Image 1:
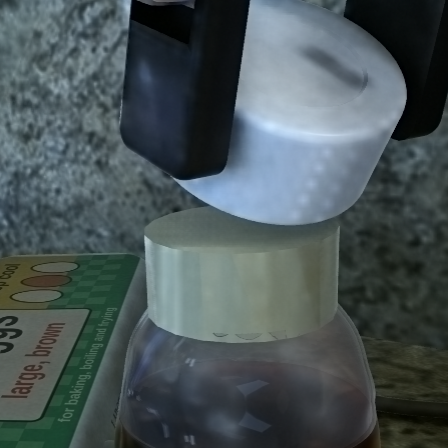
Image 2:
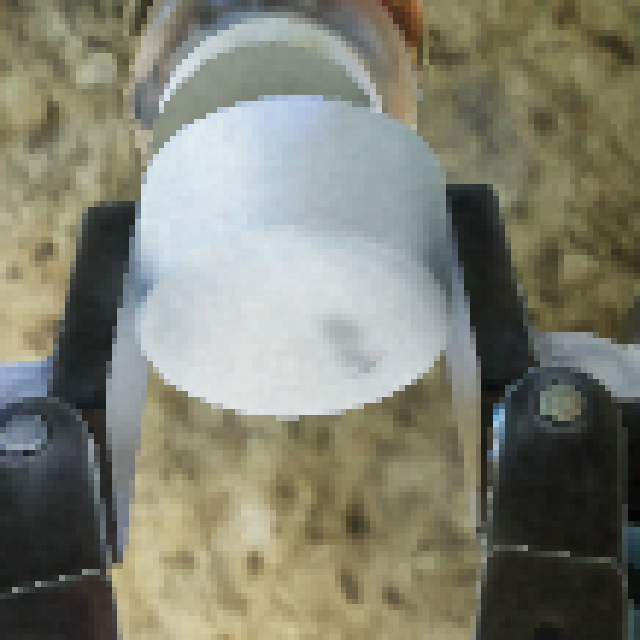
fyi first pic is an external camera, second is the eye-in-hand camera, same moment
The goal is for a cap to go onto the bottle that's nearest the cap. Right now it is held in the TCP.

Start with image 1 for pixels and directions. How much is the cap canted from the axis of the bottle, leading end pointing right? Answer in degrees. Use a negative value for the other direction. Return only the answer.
-19
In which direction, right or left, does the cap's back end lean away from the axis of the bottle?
Right
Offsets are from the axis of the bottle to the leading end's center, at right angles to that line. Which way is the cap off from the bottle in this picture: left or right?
right
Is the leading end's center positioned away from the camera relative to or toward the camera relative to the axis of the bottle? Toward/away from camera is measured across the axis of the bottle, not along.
Away
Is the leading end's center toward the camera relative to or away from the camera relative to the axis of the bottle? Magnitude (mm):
Away, 2.4 mm
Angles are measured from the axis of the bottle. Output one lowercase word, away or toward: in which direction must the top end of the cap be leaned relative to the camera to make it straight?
away
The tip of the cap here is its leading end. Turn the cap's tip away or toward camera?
toward
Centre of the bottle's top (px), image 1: [238, 226]
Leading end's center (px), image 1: [256, 144]
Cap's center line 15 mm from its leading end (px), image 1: [285, 77]
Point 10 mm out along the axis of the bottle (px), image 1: [238, 173]
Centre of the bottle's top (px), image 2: [267, 165]
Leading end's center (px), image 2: [295, 199]
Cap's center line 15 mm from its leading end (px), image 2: [295, 302]
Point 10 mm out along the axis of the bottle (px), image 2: [265, 189]
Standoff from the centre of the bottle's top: 14.6 mm
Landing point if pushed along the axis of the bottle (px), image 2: [295, 164]
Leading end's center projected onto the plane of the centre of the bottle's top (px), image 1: [256, 222]
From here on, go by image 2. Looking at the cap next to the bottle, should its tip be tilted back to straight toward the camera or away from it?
Its tip should be tilted back away from the camera.
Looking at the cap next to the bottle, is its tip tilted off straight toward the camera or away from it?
Its tip is tilted off toward the camera.
